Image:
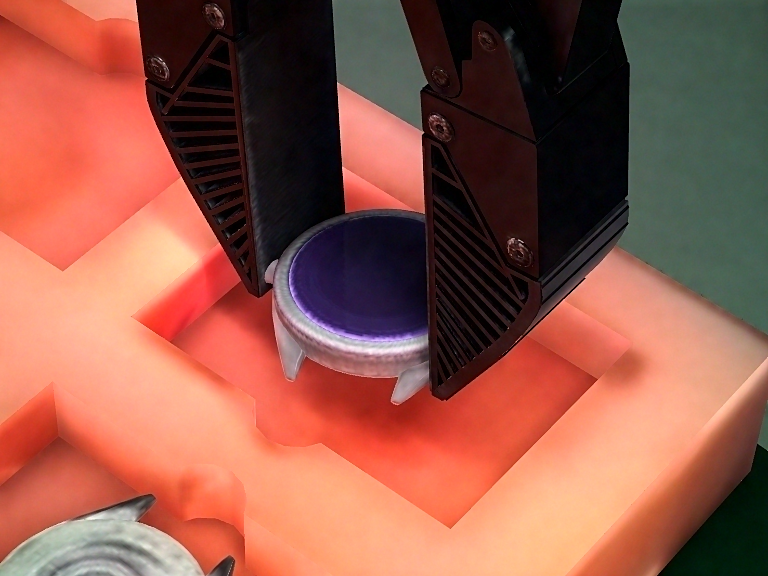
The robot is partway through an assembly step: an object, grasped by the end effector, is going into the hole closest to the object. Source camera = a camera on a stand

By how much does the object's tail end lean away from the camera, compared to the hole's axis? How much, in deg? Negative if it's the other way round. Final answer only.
3
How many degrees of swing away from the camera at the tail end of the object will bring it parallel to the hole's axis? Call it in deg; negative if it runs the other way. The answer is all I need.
-3
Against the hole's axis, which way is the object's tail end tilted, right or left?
Left
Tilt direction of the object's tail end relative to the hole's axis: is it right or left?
Left
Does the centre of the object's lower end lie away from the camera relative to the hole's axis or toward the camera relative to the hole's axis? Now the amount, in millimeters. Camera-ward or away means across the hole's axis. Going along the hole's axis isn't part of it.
Away, 1 mm
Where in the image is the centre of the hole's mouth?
(381, 330)
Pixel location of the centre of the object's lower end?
(383, 314)
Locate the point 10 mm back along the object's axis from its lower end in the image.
(382, 275)
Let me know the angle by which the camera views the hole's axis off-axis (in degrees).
43 degrees
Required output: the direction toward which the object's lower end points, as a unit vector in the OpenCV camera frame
[0.01, 0.74, 0.68]
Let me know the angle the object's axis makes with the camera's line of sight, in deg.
47 degrees
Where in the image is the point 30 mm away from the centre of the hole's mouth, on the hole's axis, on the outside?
(384, 219)
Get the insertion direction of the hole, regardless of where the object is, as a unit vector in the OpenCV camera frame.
[-0.02, 0.70, 0.72]
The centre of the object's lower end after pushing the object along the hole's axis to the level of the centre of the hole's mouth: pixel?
(382, 326)
